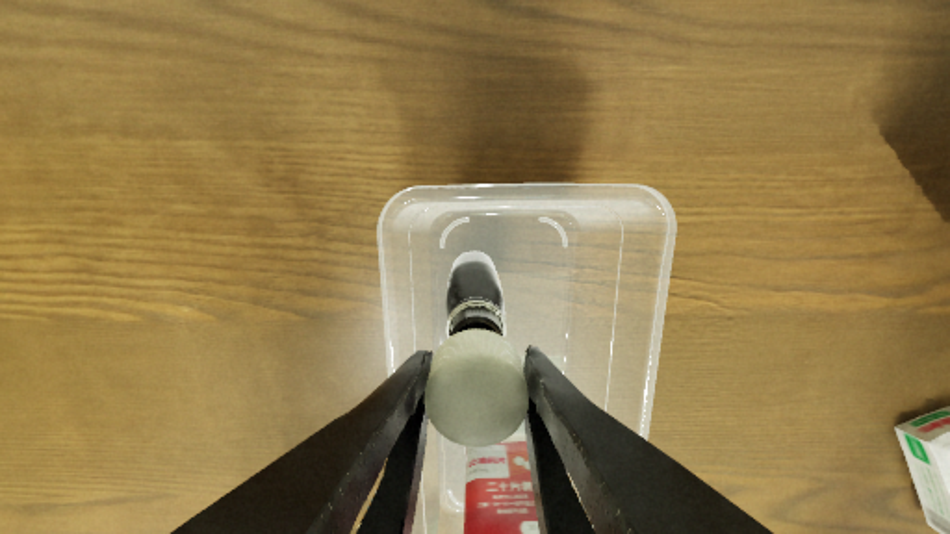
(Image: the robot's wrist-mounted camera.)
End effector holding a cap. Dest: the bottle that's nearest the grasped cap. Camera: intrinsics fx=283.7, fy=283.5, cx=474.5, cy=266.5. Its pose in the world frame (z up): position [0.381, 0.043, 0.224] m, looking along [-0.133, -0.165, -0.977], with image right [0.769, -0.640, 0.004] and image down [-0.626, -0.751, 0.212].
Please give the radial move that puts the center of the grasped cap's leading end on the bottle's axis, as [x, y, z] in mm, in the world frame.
[-4.0, -5.2, 0.0]
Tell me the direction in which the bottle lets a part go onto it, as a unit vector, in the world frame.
[0.00, 0.00, -1.00]
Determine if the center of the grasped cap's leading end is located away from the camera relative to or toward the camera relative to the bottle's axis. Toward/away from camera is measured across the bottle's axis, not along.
toward
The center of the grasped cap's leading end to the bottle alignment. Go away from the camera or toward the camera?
away
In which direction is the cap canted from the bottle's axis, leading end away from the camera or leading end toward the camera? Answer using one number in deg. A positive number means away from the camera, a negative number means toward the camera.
1.5
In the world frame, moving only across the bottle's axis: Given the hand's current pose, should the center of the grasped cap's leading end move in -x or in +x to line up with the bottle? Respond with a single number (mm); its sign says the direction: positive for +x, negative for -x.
-4
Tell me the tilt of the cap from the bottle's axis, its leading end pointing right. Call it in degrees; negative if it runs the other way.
0.8
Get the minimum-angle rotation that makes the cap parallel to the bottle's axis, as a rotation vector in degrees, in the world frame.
[2, 0, 0]
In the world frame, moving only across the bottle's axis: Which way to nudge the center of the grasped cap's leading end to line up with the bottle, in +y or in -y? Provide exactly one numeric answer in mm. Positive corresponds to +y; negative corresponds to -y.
-5
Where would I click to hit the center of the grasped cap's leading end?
(476, 371)
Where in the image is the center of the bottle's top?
(476, 342)
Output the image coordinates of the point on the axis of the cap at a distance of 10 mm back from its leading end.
(476, 390)
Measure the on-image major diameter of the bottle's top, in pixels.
55 px
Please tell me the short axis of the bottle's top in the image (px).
50 px
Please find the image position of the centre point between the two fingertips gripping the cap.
(476, 362)
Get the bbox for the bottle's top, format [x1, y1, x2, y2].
[449, 316, 504, 367]
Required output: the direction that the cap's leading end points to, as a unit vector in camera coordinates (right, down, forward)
[0.01, -0.19, 0.98]
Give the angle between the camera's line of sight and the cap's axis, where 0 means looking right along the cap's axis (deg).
31.0 degrees
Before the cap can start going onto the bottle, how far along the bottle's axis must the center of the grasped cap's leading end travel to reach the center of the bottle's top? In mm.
33 mm
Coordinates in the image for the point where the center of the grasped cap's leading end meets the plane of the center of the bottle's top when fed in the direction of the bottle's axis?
(476, 328)
